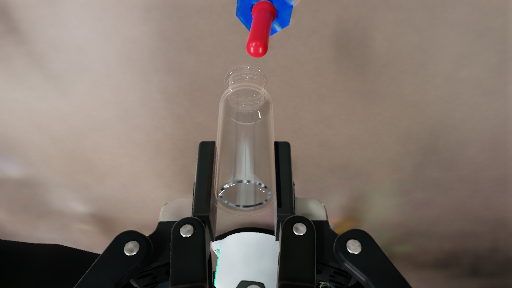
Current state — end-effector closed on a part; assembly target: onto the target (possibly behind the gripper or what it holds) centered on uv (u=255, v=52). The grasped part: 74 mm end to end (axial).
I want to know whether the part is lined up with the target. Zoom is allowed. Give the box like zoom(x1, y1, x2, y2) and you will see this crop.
zoom(200, 10, 300, 110)
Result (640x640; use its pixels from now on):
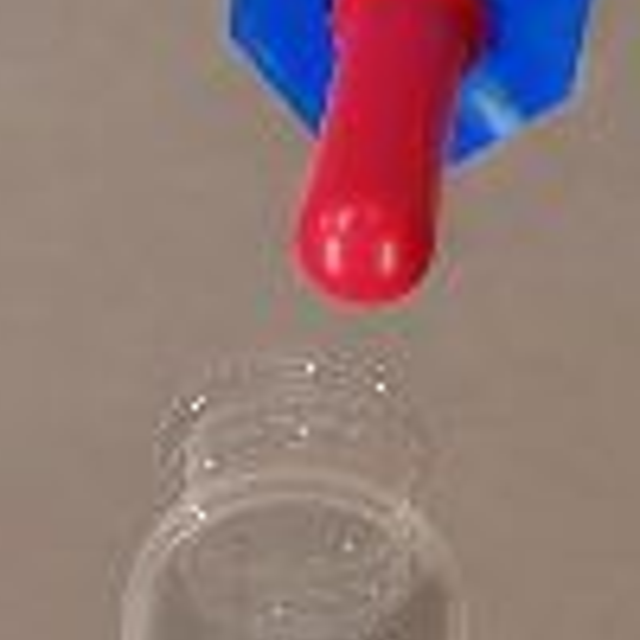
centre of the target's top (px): (358, 272)
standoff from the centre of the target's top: 0.0213 m
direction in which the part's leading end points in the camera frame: [-0.01, -0.78, 0.62]

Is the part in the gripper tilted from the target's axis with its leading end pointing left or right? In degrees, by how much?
8° left

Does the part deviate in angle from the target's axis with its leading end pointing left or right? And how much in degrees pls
8° left
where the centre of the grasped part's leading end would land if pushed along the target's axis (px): (330, 296)

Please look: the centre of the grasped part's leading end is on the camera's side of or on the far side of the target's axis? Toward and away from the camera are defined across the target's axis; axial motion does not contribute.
far side
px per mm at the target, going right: 11.3
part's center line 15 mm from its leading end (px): (295, 578)
